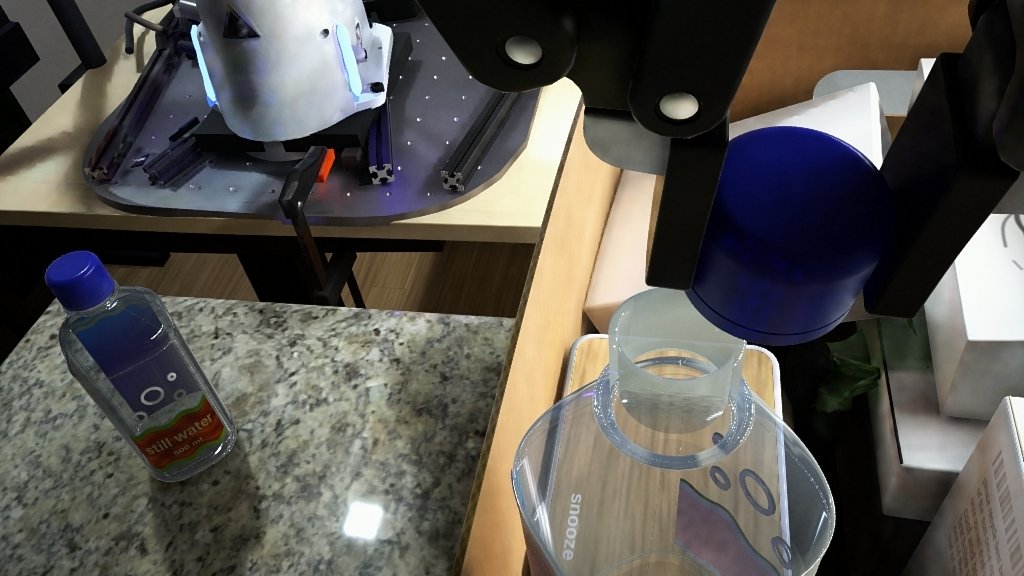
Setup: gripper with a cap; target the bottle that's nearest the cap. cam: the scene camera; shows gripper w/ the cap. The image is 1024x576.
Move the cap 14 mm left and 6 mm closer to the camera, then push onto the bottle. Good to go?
Not yet. Swing the cap's rear end 6° left and 13° farther from the camera, pivoting on its bottom. Then make that move, and guide it straight on.
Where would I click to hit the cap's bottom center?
(765, 269)
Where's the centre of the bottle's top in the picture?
(676, 332)
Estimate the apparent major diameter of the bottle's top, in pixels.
139 px
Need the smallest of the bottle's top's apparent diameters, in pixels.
101 px
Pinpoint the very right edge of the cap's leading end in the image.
(856, 284)
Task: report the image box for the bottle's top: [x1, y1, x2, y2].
[607, 284, 746, 387]
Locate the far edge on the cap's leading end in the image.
(773, 201)
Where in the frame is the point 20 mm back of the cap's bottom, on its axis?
(794, 198)
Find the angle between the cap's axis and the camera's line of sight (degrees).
35°
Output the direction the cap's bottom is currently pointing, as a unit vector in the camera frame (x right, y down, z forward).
[0.05, 0.52, 0.85]
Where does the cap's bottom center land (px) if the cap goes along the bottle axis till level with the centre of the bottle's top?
(756, 317)
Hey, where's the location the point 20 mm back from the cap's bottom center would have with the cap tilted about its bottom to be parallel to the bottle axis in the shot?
(781, 177)
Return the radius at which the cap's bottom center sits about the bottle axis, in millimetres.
15 mm
